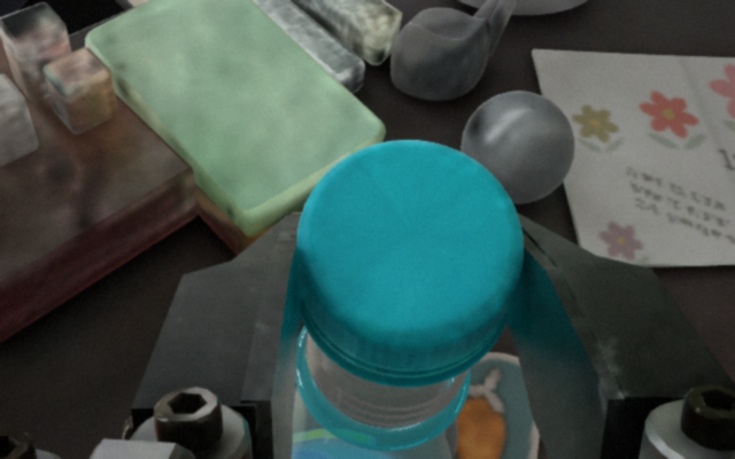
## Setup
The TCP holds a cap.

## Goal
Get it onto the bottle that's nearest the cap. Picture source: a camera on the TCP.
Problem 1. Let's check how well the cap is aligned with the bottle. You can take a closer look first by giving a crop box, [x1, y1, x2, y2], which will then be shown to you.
[270, 159, 570, 459]
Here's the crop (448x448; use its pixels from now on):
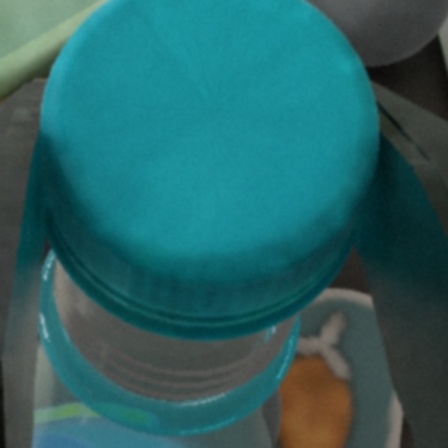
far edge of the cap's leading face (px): (238, 41)
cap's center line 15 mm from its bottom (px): (210, 122)
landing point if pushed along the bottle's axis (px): (191, 213)
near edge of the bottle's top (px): (158, 343)
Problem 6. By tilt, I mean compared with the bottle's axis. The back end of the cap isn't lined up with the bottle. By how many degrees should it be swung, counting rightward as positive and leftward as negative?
+2°
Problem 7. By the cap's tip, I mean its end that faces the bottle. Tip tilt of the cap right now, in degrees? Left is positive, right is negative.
-2°
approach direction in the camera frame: [-0.11, 0.58, 0.81]
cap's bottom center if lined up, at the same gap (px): (197, 206)
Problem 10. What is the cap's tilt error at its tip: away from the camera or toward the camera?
The tip is off by 13° away from the camera.
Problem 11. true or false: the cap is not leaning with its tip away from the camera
false
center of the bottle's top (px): (188, 237)
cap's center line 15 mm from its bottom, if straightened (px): (224, 93)
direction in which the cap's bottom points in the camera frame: [-0.02, 0.40, 0.92]
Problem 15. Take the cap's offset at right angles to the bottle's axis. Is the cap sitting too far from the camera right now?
Yes
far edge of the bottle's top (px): (215, 142)
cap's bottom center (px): (199, 181)
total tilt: 13°
